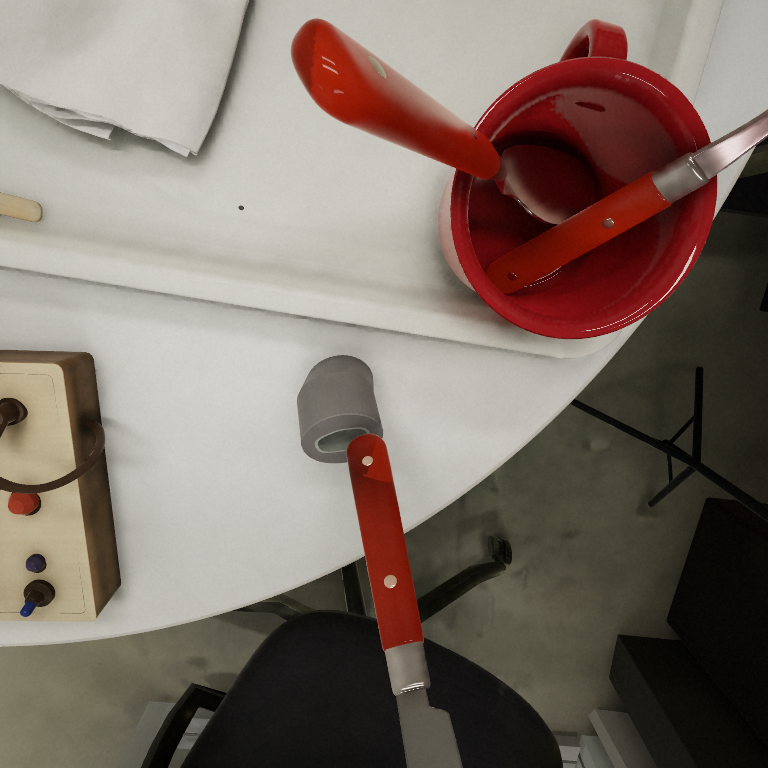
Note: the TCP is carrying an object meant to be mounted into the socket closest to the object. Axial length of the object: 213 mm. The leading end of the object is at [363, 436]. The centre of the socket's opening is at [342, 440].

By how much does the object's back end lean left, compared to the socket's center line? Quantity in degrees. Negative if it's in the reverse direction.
1
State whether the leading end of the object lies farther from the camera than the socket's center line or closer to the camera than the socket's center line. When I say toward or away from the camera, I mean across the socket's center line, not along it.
Closer
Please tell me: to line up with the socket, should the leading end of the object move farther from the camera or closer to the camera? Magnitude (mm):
6.1 mm farther
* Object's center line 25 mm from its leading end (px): [373, 484]
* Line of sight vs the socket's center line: 55 degrees
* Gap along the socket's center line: 4.3 mm
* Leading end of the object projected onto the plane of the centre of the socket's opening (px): [362, 428]
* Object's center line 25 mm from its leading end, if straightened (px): [373, 484]
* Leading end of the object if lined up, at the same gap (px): [344, 448]
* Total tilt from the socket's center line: 1 degree
